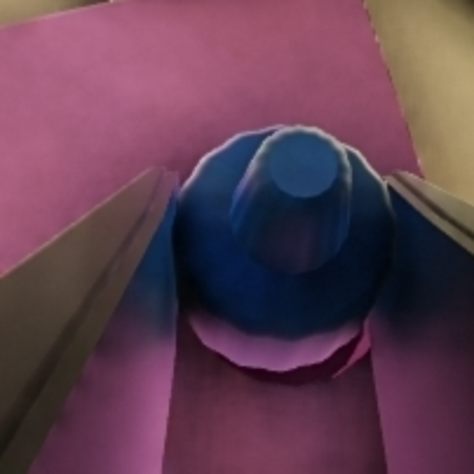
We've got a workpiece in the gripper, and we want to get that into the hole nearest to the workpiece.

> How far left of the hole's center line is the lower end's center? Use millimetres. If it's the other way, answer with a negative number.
2.0

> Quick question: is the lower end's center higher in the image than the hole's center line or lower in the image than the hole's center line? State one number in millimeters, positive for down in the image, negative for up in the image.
-0.3

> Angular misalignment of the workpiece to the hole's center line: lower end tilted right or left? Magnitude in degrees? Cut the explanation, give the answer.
1 degree left

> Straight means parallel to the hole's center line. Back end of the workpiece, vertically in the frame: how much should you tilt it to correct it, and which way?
2°, down

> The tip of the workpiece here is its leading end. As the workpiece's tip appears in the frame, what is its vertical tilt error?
Tip tilted down

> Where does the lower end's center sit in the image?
(275, 268)

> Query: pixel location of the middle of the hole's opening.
(290, 286)

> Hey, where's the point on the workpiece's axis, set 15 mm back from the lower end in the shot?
(288, 223)

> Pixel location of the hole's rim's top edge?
(287, 190)

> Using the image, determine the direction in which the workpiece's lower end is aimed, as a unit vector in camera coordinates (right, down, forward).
[0.01, 0.46, 0.89]

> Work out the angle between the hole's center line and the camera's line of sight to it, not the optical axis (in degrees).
11

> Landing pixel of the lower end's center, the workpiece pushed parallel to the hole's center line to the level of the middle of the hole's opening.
(272, 284)

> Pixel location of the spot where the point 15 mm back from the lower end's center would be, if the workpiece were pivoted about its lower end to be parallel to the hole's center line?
(284, 229)
